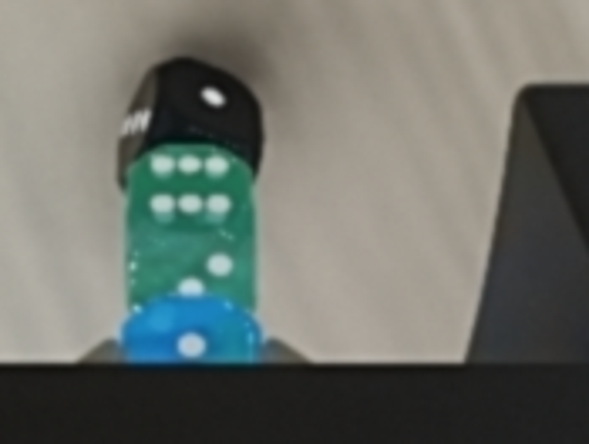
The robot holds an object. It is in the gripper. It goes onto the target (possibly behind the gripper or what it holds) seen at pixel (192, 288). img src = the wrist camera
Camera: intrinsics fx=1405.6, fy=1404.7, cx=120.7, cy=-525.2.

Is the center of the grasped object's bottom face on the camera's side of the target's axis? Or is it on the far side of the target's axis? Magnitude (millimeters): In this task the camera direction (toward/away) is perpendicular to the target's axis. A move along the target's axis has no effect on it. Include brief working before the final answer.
Leading end at [190, 345], target at [192, 288]
Gap along the axis ≈ 5.4 mm
Pushed straight on, it lands at [189, 302]
Its miss has a component of 14.0 px away from the camera
Scale that way ≈ 7.99 px/mm
Offset = 14.0 / 7.99 = 1.8 mm
=> far side, 1.8 mm

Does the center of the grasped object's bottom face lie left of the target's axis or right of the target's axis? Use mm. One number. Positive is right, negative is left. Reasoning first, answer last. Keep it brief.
Leading end at [190, 345], target at [192, 288]
Gap along the axis ≈ 5.4 mm
Pushed straight on, it lands at [189, 302]
Its miss has a component of 2.6 px left
Scale that way ≈ 9.52 px/mm
Offset = 2.6 / 9.52 = 0.3 mm
=> -0.3

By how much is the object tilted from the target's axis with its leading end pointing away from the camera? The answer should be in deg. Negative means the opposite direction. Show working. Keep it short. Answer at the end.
Leading end at [190, 345]
10 mm back along its center line: [193, 433]
If it were straight, that would be at [192, 433]
The difference has a component of 0.5 px towards the camera
At about 8.65 px/mm, that's 0.5 / 8.65 = 0.1 mm
Its rear end leans asin(0.1 / 10) = 1° that way, so its leading end points away from the camera
=> 1
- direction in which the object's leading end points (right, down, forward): [0.03, -0.22, 0.97]
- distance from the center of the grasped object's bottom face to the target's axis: 1.8 mm
